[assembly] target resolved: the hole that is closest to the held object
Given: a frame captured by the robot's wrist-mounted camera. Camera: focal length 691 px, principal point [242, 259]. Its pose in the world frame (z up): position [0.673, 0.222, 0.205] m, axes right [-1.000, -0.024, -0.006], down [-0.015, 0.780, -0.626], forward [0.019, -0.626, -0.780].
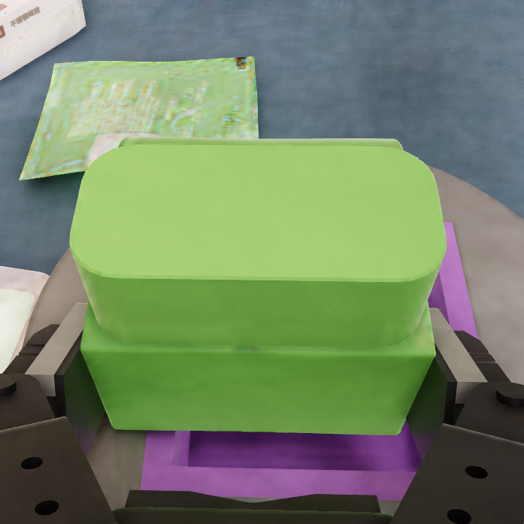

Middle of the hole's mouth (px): [317, 339]
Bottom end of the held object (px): [257, 310]
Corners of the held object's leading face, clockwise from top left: [144, 209], [375, 212], [399, 435], [112, 429]
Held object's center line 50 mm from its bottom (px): [258, 172]
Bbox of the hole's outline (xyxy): [172, 235, 479, 473]
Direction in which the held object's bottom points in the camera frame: [0.02, 0.58, 0.81]
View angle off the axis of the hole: 33°
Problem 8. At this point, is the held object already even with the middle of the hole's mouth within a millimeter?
No
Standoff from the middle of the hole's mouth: 5.0 mm
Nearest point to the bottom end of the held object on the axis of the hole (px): [319, 328]
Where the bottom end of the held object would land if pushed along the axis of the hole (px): [257, 321]
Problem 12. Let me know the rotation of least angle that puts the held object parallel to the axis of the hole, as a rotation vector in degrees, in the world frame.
[3, -1, 0]
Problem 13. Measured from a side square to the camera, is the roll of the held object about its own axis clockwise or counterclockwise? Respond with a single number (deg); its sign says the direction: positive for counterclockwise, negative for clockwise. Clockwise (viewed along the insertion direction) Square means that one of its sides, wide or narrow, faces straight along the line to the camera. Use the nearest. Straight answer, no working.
-1
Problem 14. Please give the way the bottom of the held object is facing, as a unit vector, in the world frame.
[-0.01, -0.05, -1.00]
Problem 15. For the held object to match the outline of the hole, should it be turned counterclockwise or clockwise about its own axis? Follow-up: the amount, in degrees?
0°
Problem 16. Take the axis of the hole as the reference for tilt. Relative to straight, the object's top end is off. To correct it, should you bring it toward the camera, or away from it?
away
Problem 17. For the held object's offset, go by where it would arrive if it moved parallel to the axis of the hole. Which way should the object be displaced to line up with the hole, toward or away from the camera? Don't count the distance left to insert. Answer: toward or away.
toward
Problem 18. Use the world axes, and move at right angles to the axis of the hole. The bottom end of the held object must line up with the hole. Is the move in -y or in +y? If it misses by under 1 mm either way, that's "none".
+y
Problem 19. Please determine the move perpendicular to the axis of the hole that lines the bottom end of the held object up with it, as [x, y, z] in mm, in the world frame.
[-15.1, 5.1, 0.0]
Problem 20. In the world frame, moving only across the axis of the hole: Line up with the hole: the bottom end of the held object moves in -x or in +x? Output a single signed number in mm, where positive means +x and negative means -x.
-15.1
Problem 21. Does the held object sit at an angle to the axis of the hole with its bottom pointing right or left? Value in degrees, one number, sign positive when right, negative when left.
0
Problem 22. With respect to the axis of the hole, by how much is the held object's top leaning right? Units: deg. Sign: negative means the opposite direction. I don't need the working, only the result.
0
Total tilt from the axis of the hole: 3°
